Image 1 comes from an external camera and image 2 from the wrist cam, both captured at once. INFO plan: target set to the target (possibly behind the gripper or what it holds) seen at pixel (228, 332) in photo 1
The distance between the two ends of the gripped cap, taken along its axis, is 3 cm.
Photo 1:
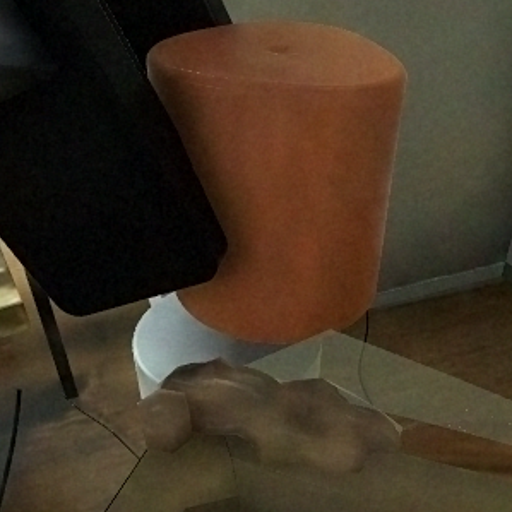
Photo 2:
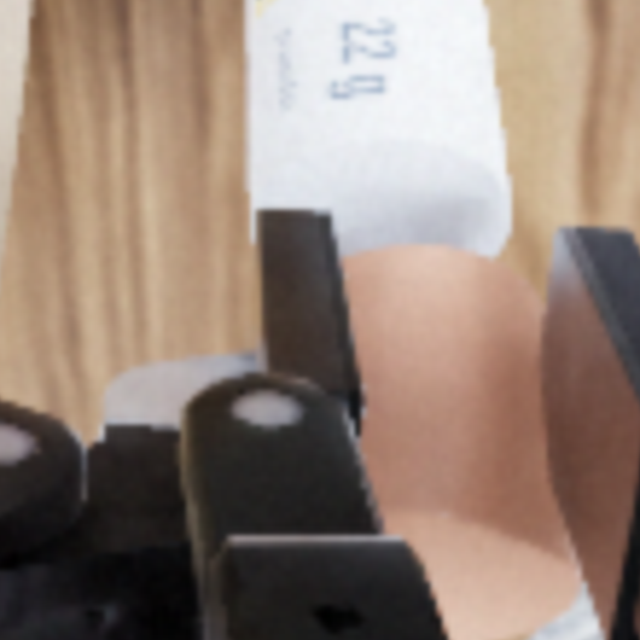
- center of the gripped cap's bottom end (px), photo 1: [276, 277]
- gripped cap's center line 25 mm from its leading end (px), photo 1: [281, 94]
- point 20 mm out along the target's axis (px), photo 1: [223, 207]
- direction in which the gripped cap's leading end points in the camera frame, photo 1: [-0.06, 0.79, 0.62]
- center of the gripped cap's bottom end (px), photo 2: [409, 328]
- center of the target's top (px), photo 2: [380, 225]
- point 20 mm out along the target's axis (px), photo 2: [392, 386]
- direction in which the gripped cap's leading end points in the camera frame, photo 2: [0.02, -0.74, 0.68]
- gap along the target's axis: 8.4 mm
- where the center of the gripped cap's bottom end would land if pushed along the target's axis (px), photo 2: [403, 263]
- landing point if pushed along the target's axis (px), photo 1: [275, 324]

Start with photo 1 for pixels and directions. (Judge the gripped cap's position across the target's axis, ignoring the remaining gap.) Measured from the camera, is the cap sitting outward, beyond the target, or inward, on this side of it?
Outward

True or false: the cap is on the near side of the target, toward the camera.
False

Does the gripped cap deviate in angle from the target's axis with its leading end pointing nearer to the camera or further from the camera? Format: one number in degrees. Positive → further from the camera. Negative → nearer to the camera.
1

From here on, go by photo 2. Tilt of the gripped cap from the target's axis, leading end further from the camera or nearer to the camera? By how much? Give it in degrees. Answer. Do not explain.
0°

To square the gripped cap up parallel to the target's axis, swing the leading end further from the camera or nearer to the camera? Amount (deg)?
0°
